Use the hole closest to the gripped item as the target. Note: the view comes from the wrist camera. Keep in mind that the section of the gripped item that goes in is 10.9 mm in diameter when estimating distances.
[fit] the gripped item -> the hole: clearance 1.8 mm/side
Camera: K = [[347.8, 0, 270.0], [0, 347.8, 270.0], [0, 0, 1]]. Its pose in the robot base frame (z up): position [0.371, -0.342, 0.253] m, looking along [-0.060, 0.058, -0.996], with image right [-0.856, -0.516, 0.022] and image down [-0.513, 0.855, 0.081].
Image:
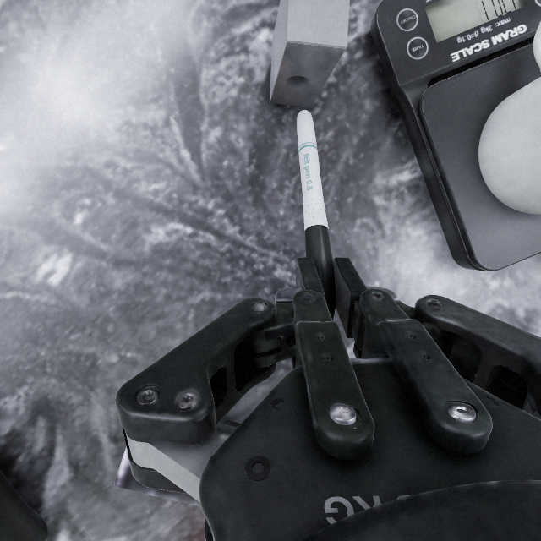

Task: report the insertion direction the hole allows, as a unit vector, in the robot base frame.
[0.48, -0.88, 0.00]
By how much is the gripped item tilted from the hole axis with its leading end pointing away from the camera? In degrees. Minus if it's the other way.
+30
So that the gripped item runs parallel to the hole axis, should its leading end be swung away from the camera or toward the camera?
toward
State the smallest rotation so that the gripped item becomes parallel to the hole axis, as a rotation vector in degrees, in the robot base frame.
[-27, -14, -4]
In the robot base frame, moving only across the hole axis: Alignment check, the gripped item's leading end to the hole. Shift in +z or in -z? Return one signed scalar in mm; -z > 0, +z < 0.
-8.8
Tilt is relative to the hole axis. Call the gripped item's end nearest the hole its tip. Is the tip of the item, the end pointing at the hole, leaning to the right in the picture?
No
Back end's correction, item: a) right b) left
b
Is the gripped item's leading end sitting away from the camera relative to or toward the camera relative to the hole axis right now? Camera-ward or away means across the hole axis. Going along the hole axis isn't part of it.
away
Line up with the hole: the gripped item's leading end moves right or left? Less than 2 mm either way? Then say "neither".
left
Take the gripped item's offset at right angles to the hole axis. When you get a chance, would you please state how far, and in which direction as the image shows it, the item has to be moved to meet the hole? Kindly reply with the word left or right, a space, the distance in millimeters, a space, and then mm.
left 4.7 mm
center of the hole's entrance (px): [297, 81]
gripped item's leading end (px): [303, 113]
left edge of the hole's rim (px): [285, 81]
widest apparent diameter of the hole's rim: 24 px
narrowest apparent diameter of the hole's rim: 11 px
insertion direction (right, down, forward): [0.05, -1.00, -0.08]
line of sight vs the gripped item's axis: 40 degrees
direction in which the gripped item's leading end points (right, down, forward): [-0.04, -0.90, 0.43]
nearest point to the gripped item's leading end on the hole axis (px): [296, 107]
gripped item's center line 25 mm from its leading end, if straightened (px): [301, 154]
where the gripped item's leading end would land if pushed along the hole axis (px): [305, 88]
